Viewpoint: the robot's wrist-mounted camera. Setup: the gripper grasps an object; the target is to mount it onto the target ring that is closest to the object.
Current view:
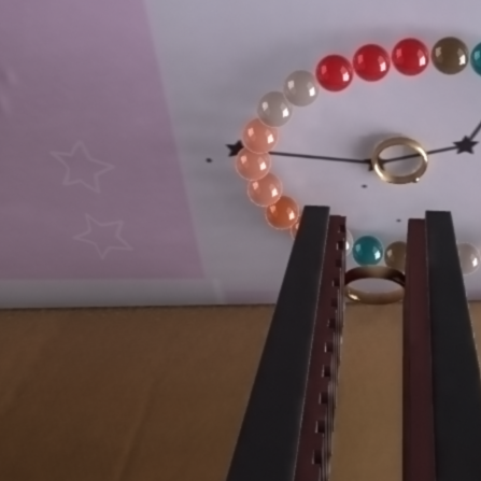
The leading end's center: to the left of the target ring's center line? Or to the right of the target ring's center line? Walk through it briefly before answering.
Leading end at [373, 279], target ring at [401, 165]
Gap along the axis ≈ 32.5 mm
Pushed straight on, it lands at [376, 164]
Its miss has a component of 24.0 px to the left
Scale that way ≈ 4.49 px/mm
Offset = 24.0 / 4.49 = 5.3 mm
Answer: Left

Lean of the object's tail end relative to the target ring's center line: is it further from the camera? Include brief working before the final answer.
If it were straight, the object would be seen about 49° from end-on
It's seen about 65° from end-on
Its tail end leans 65 - 49 = 16° further from the camera, so its leading end points nearer to the camera
Answer: Yes

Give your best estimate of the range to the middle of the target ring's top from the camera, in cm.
16.1 cm

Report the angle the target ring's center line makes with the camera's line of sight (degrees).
40 degrees
